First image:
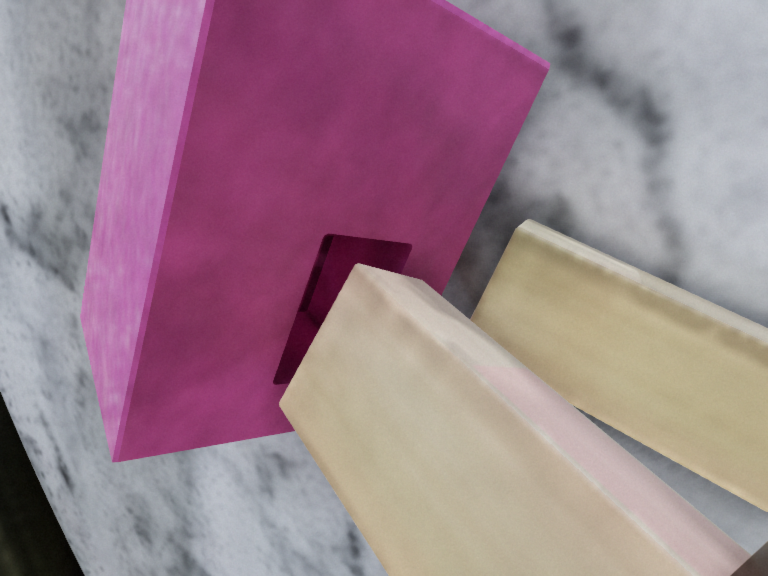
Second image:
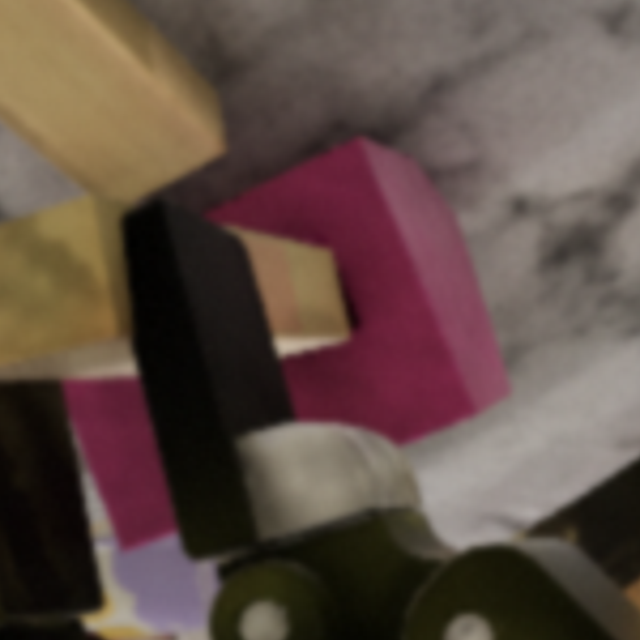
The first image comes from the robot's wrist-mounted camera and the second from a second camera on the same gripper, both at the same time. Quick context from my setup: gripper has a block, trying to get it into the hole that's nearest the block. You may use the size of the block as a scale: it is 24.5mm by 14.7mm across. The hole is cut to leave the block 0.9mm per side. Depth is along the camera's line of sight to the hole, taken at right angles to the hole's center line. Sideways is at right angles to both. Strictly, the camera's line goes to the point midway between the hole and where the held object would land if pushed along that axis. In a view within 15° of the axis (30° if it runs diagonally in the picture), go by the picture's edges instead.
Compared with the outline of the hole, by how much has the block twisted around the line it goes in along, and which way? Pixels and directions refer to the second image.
Clockwise, 10°.

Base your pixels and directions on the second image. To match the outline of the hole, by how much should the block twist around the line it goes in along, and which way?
Anticlockwise, 10°.

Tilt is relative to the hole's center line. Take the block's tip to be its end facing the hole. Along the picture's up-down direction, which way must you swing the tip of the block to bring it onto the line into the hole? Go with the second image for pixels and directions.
Upward

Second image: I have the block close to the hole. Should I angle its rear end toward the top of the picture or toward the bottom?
Bottom

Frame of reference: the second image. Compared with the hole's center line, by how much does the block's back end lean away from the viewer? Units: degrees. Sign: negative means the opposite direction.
1

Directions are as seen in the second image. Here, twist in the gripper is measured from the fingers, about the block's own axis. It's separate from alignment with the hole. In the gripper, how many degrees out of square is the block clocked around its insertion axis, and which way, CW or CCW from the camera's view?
7° CW

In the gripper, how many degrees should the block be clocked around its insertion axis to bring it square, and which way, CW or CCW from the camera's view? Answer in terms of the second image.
7° CCW

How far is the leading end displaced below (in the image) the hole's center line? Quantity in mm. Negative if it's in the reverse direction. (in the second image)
0.2

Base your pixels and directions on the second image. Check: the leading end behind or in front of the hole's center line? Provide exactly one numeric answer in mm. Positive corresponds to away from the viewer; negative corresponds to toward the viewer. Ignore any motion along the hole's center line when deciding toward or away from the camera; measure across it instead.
-1.6

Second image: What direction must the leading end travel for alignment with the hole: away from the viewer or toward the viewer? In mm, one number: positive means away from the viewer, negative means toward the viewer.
1.6
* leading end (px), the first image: [351, 339]
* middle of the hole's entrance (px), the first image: [343, 314]
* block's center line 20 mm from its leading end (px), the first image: [437, 436]
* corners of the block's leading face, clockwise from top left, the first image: [354, 260], [422, 278], [348, 402], [275, 404]
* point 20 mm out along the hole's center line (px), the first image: [418, 401]
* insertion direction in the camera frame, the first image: [-0.54, -0.52, 0.66]
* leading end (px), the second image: [271, 312]
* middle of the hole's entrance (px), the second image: [273, 310]
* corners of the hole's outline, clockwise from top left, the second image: [189, 296], [323, 232], [362, 325], [224, 386]
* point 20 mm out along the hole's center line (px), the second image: [225, 314]
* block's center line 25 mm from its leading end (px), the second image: [206, 307]
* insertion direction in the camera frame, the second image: [0.40, 0.02, 0.91]
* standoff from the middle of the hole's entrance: 4.7 mm
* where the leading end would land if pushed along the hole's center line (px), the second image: [282, 311]
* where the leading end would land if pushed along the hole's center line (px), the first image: [336, 321]

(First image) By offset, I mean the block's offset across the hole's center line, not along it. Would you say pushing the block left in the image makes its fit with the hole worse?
Yes

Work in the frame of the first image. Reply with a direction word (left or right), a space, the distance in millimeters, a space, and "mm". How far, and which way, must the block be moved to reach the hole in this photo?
right 1.5 mm

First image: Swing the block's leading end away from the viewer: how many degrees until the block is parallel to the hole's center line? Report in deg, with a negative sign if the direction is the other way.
3
